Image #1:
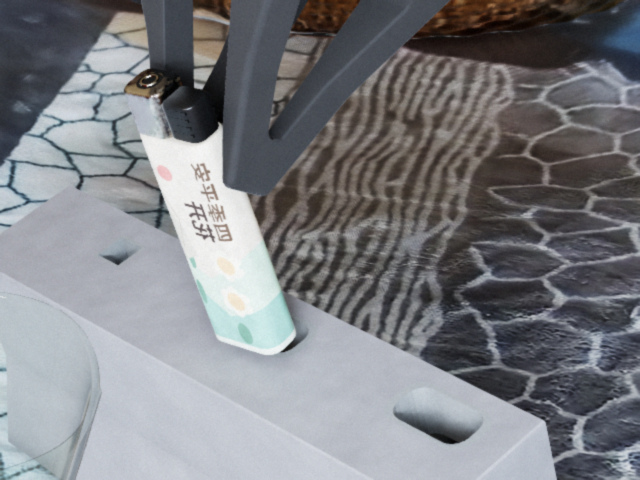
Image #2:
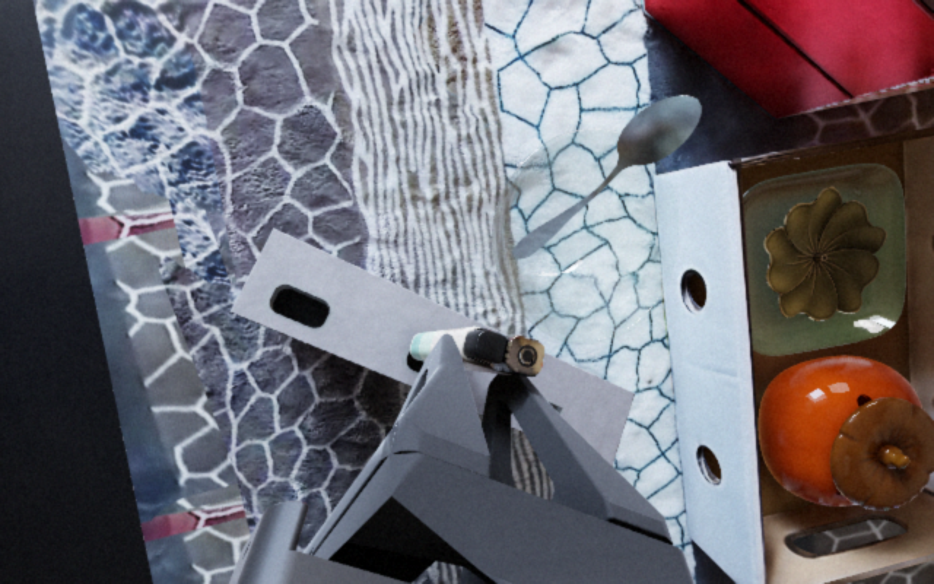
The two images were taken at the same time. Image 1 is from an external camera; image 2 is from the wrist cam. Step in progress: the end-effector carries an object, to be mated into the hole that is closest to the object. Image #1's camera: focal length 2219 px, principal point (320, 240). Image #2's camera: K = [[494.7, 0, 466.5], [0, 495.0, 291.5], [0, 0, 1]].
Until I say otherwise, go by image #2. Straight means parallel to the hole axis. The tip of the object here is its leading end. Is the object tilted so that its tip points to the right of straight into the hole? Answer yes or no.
no
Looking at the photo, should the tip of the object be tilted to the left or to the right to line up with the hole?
To the right.
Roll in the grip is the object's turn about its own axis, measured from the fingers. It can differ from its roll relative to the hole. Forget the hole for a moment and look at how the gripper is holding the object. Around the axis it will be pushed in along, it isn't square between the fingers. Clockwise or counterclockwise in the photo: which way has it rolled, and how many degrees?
counterclockwise, 7 degrees
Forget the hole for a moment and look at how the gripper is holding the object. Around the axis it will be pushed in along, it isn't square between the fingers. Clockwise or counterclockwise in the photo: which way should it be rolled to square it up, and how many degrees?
clockwise, 7 degrees
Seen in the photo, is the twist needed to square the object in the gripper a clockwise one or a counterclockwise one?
It's a clockwise twist.
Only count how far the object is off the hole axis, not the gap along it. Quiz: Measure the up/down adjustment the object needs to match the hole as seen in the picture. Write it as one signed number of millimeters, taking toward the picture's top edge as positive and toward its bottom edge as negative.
-5.6 mm
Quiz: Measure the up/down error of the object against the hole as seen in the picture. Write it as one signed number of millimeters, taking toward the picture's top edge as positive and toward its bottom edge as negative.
+5.6 mm
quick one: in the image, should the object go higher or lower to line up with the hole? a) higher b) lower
b
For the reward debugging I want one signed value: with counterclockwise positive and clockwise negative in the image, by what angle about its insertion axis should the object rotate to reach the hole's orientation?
-7°
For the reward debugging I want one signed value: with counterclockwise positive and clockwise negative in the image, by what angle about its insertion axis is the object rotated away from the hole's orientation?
7°
